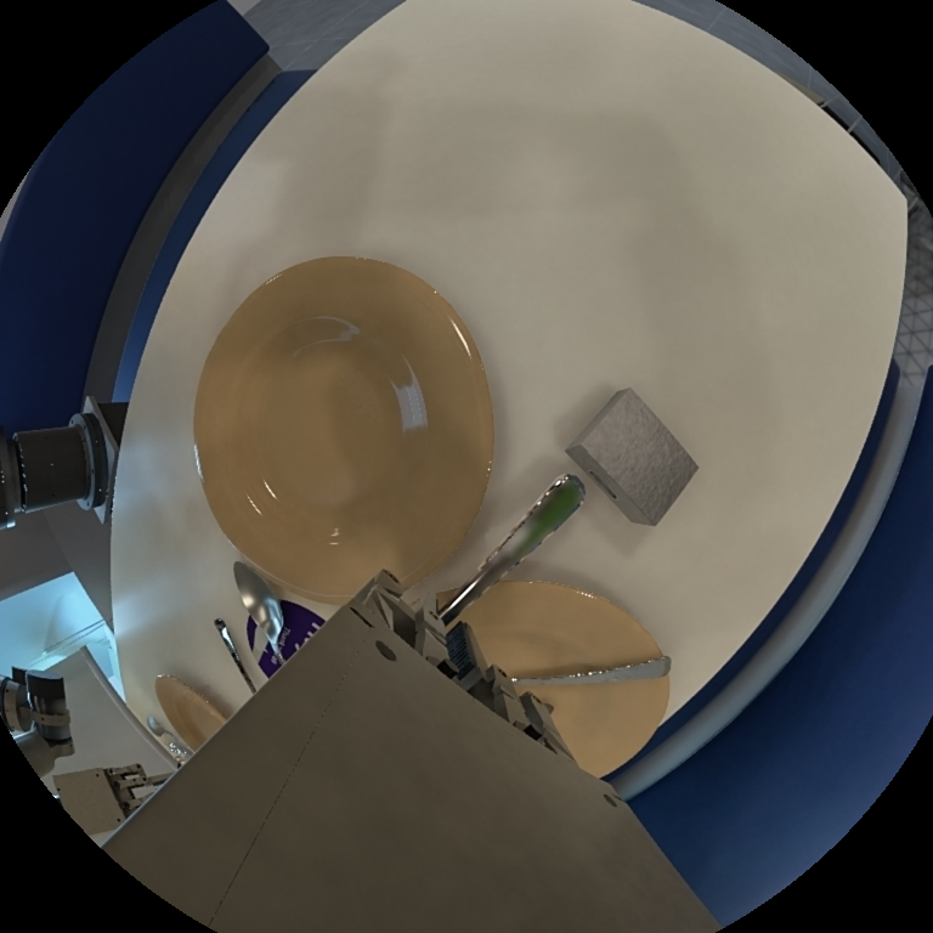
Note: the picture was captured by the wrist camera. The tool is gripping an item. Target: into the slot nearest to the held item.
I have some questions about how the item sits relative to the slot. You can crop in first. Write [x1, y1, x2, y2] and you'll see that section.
[440, 390, 630, 580]
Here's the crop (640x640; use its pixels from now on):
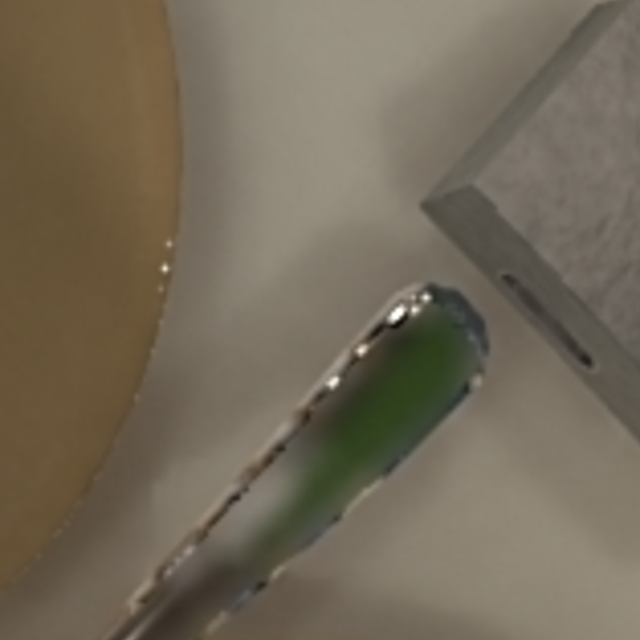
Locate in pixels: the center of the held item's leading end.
(468, 305)
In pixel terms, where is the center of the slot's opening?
(549, 321)
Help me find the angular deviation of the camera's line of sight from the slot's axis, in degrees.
74°
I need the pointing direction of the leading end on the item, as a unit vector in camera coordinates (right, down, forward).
[0.71, -0.70, 0.07]
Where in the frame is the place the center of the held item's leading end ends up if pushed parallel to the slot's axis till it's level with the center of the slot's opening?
(502, 267)
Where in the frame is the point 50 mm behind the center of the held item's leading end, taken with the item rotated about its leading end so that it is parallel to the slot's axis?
(241, 549)
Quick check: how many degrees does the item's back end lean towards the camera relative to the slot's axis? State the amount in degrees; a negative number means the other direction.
1
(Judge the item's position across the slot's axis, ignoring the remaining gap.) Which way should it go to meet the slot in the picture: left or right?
Right
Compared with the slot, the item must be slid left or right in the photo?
Right
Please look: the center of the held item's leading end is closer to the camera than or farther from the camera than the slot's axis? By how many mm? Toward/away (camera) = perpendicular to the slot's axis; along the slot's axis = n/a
Unclear from this view: probably between 7.0 mm closer and 3.0 mm farther. I'd look again from closer, or from another side.
